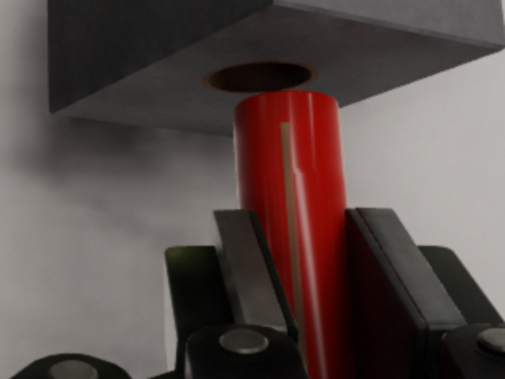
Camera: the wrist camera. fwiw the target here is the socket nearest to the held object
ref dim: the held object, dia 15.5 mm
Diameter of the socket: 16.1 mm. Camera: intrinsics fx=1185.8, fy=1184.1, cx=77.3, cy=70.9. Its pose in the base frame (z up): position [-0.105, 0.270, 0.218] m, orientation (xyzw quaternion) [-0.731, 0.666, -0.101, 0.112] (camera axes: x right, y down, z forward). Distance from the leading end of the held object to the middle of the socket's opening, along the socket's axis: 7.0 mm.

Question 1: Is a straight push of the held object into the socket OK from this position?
Not yet. Swing the held object's rear end 3.8 degrees farther from the camera, pivoting on its leading end. Move the held object 3.5 mm left and 7.5 mm farther from the camera. Then slide it straight in.
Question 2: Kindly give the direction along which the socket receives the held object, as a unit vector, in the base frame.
[0.99, 0.11, 0.00]
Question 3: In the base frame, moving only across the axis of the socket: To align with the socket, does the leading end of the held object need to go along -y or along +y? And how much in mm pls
+y, 2.1 mm
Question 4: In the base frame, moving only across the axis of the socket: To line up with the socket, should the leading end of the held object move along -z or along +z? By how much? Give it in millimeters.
-z, 8.0 mm
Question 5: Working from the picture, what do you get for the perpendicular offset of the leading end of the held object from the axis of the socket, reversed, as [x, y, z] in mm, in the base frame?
[-0.2, 2.1, -8.0]
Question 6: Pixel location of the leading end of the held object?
[284, 106]
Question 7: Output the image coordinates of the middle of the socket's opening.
[259, 78]
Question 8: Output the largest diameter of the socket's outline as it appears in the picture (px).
105 px
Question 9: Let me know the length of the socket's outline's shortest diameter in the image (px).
30 px
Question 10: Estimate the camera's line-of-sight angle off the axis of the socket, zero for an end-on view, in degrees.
73.4 degrees
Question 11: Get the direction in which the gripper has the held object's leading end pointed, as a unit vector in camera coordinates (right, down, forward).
[-0.01, -0.93, 0.36]
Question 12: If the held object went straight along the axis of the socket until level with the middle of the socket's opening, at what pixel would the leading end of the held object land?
[281, 62]
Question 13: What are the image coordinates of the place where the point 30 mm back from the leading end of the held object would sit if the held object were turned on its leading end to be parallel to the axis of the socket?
[300, 312]
